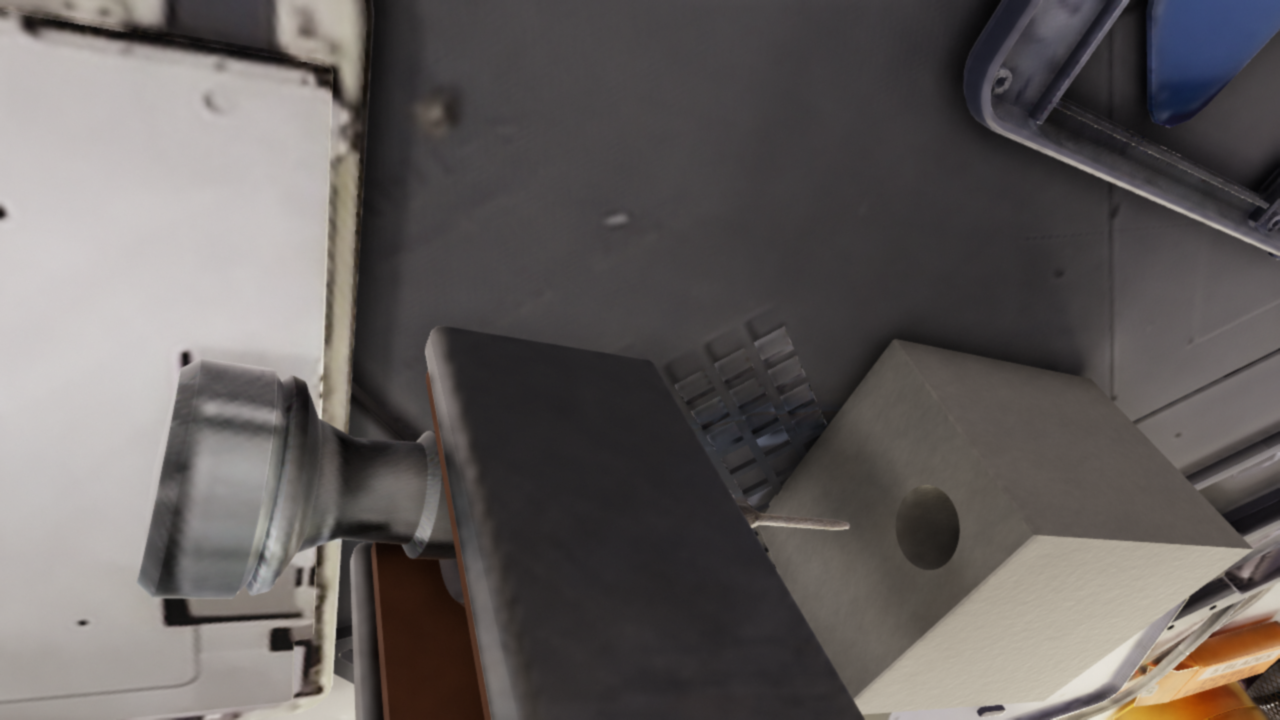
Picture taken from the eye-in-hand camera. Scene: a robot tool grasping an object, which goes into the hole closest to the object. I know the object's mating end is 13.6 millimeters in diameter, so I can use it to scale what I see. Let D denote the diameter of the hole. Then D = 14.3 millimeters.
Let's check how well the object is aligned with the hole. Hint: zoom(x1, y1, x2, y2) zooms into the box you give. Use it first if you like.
zoom(650, 280, 1090, 720)
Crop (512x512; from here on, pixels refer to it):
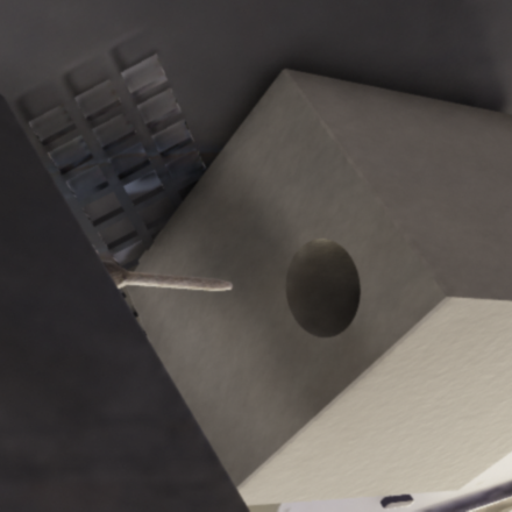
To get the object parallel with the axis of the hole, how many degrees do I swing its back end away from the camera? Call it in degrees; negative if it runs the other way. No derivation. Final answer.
6
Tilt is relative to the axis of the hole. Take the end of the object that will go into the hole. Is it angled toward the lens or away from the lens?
Away from the lens
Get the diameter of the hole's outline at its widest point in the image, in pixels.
99 px
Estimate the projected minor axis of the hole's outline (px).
74 px
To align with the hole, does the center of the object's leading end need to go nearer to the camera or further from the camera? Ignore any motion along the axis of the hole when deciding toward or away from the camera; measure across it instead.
Further
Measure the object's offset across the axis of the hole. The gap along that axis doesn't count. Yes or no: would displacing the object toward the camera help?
No
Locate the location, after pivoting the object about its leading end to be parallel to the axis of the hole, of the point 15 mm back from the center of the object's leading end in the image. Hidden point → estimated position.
[138, 280]
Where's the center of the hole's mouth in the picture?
[321, 287]
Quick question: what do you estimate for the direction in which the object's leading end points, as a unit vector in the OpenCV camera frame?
[0.84, 0.17, 0.51]
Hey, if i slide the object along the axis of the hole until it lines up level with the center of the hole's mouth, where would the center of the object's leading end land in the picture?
[346, 293]
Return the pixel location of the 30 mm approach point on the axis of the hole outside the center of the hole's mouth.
[157, 276]
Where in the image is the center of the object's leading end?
[231, 286]
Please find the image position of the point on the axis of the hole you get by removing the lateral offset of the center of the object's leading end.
[207, 280]
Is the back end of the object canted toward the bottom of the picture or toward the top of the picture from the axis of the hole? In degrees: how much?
Up, 1 degree
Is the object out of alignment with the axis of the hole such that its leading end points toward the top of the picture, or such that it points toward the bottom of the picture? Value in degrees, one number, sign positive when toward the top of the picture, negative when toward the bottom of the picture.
-1
